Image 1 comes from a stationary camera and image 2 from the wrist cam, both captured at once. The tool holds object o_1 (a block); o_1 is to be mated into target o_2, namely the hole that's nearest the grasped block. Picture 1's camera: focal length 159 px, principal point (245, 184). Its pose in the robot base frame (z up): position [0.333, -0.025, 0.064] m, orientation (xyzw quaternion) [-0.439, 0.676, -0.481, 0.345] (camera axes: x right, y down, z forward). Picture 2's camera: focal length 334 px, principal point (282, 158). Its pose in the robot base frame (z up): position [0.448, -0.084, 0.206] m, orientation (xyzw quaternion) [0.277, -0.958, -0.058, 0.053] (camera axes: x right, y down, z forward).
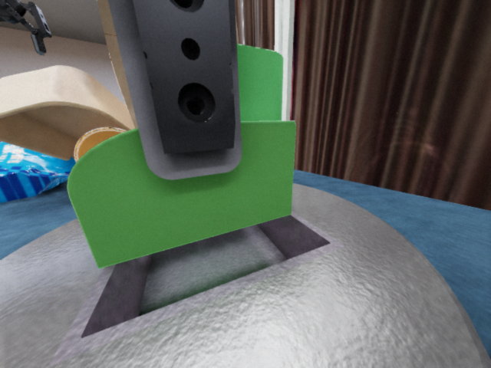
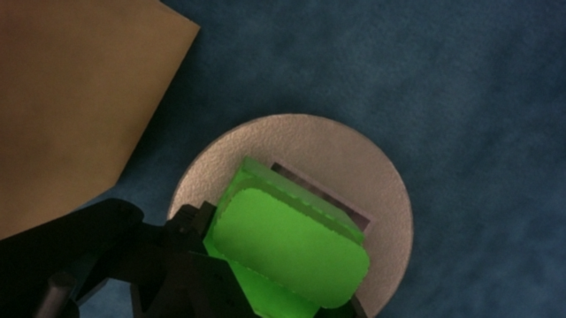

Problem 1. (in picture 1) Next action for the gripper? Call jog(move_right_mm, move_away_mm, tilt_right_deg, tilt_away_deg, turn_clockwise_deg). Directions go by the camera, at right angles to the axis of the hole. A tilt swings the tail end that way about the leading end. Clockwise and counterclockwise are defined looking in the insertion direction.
jog(4.8, -14.6, 0, 1, 2)
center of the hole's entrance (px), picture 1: (214, 220)
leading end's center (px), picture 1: (201, 202)
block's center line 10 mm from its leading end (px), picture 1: (198, 183)
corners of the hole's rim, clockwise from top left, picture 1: (144, 206), (251, 187), (331, 243), (79, 339)
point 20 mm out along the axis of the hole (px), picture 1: (209, 175)
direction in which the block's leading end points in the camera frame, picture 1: [0.04, 0.95, 0.31]
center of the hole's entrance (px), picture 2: (292, 239)
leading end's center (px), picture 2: (266, 233)
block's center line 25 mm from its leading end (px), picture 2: (268, 252)
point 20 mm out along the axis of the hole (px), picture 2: (296, 254)
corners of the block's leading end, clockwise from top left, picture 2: (245, 154), (345, 212), (286, 305), (186, 254)
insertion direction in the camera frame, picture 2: [-0.07, -0.14, 0.99]
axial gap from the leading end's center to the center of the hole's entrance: 3.4 mm
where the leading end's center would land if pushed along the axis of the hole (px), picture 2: (266, 230)
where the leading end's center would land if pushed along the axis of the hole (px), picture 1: (202, 208)
